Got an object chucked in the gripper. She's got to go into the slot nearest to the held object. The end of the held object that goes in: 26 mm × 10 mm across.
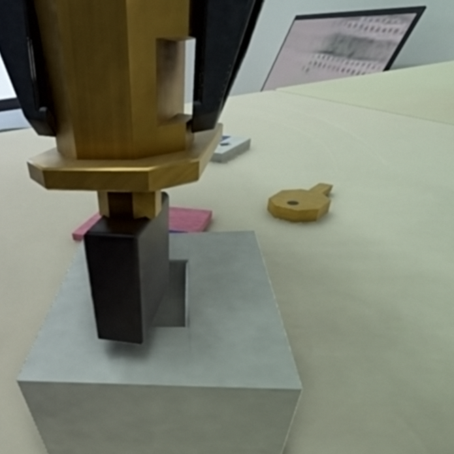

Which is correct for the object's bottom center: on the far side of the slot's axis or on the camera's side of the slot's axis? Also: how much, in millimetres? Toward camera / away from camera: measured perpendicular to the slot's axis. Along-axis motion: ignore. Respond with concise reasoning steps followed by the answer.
Bottom at [136, 310], slot at [160, 289]
Gap along the axis ≈ 3.9 mm
Pushed straight in, it lands at [137, 324]
Its miss has a component of 32.9 px towards the camera
Scale that way ≈ 2.39 px/mm
Offset = 32.9 / 2.39 = 13.8 mm
Answer: 13.8 mm to the camera's side
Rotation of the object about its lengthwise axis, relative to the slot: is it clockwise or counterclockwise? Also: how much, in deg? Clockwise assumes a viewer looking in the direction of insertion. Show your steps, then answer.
Across its bottom, its midline runs from [115, 308] to [157, 313]
Matched to the slot, that would run from [114, 310] to [158, 311]
So it's rolled about 10° clockwise
Answer: 10° clockwise
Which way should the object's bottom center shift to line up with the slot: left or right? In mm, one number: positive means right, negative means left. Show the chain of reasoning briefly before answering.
Bottom at [136, 310], slot at [160, 289]
Gap along the axis ≈ 3.9 mm
Pushed straight in, it lands at [137, 324]
Its miss has a component of 25.3 px left
Scale that way ≈ 4.04 px/mm
Offset = 25.3 / 4.04 = 6.3 mm
Answer: 6.3
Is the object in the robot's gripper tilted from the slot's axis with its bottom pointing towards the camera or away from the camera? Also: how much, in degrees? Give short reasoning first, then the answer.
If it were straight, the object would be seen about 53° from end-on
It's seen about 57° from end-on
Its top leans 57 - 53 = 4° away from the camera, so its bottom points towards the camera
Answer: 4° towards
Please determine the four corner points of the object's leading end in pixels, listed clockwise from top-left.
[131, 281], [169, 285], [142, 348], [95, 341]
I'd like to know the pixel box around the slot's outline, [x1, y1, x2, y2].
[127, 259, 187, 325]
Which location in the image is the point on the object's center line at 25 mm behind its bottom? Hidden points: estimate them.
[129, 197]
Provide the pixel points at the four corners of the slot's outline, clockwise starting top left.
[139, 260], [187, 259], [187, 325], [127, 325]
